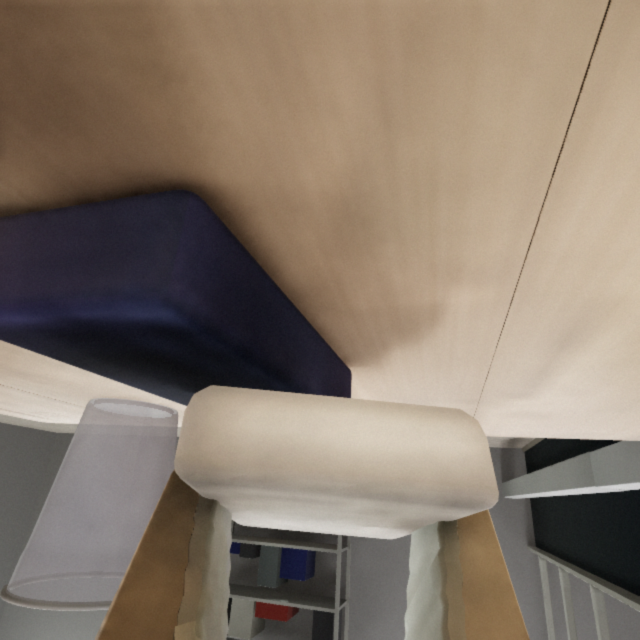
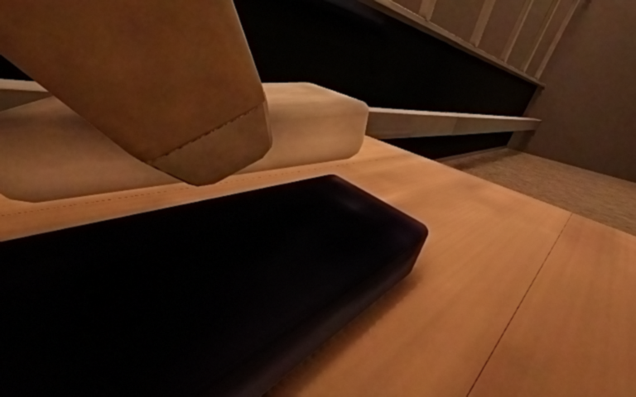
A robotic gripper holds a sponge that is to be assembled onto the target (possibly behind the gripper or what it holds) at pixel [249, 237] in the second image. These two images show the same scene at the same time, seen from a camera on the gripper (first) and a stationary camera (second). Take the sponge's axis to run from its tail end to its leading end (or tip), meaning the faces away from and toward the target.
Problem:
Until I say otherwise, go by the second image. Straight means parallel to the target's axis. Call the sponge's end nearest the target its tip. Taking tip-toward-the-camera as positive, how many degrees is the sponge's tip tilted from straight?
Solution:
-2 degrees
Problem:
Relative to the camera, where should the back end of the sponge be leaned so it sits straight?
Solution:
Away from the camera
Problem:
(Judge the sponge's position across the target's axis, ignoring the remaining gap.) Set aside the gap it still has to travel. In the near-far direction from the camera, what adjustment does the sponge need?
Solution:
Move it nearer the camera.
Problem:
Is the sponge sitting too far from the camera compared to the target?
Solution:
Yes
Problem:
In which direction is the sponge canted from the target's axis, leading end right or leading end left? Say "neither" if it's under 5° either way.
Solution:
Right
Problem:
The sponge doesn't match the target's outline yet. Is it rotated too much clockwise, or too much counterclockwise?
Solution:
It's rotated too much clockwise.
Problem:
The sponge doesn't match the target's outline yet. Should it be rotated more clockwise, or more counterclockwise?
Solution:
It should be rotated more counterclockwise.
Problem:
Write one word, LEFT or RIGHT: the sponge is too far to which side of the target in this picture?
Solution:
LEFT
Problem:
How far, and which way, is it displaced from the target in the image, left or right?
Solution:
8.9 mm left
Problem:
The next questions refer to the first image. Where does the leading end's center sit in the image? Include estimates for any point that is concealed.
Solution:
(325, 446)
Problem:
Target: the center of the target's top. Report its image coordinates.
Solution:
(214, 391)
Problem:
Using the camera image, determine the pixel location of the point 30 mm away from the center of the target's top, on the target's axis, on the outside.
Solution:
(198, 488)
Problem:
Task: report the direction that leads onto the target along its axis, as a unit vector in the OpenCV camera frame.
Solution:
[0.06, -0.92, 0.39]
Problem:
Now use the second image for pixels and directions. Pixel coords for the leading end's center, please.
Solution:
(220, 149)
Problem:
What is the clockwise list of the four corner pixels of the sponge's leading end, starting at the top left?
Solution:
(26, 208), (106, 139), (306, 123), (355, 161)
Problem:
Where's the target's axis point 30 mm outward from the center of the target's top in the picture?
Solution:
(250, 142)
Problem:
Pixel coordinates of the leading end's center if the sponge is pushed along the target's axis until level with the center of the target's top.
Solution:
(221, 185)
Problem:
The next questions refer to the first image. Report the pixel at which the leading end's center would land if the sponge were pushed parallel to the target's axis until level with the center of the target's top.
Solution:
(328, 394)
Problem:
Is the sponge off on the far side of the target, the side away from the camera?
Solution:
No
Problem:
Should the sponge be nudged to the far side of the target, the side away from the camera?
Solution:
Yes
